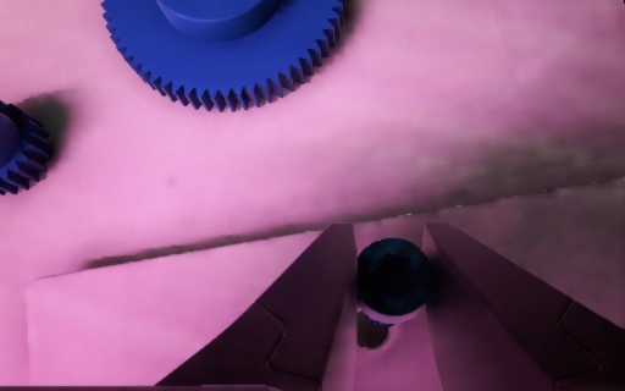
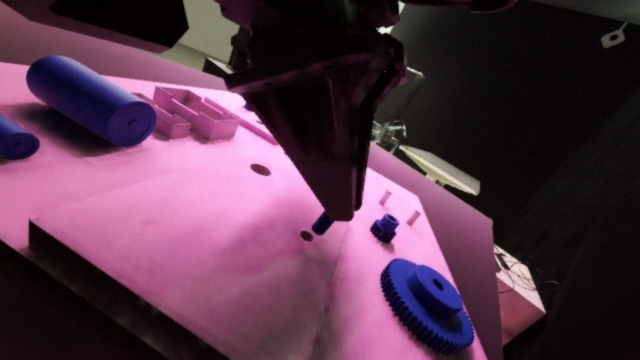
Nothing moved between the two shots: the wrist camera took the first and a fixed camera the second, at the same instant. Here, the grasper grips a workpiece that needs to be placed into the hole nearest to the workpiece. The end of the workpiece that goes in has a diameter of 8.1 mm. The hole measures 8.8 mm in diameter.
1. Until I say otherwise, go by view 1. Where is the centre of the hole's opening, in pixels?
(370, 327)
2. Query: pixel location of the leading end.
(383, 307)
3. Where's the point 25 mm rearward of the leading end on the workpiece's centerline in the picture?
(391, 279)
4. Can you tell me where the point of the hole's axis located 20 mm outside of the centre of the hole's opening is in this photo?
(372, 325)
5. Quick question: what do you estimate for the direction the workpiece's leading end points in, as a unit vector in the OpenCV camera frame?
[0.05, 0.34, 0.94]
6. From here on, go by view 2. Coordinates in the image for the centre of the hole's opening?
(307, 236)
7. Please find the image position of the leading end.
(317, 230)
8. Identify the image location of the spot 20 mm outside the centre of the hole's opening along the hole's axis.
(322, 210)
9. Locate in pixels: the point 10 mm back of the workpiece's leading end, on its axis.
(327, 218)
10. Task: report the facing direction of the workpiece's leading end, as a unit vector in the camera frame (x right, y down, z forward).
[-0.55, 0.73, 0.41]
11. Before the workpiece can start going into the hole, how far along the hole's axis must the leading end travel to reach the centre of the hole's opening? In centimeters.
0.93 cm
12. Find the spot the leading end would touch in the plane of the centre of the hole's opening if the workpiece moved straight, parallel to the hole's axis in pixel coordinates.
(310, 241)
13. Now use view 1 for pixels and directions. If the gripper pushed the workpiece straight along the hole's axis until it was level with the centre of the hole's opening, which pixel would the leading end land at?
(381, 308)
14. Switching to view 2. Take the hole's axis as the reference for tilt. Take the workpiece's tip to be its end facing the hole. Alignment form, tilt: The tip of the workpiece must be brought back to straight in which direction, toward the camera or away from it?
The tip must be brought back 2° toward the camera.
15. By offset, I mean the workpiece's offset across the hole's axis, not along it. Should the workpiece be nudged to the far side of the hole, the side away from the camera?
Yes
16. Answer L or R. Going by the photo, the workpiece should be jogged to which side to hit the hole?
L
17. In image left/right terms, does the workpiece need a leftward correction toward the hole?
Yes
